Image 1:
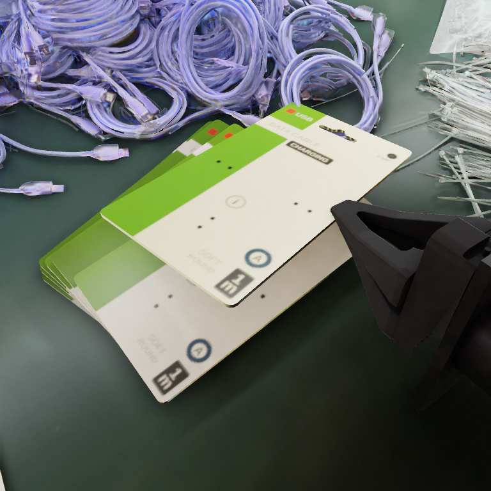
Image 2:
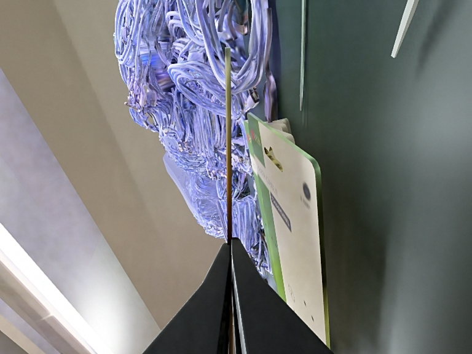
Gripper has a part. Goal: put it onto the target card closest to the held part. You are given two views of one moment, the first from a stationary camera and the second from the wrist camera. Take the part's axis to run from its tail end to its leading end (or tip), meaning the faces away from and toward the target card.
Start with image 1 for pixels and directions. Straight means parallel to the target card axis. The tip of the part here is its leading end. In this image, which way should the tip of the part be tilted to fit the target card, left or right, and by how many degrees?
Right, 3 degrees
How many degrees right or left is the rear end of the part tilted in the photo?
3° right.
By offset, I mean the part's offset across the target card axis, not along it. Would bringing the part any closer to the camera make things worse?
No
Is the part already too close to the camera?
No
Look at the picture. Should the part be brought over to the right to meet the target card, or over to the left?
left
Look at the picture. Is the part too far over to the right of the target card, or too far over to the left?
right
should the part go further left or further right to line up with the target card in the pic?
further left
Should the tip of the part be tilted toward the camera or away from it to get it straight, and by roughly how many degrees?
Away from the camera, 14°
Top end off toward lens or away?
away
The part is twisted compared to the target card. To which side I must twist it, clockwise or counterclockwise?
Clockwise
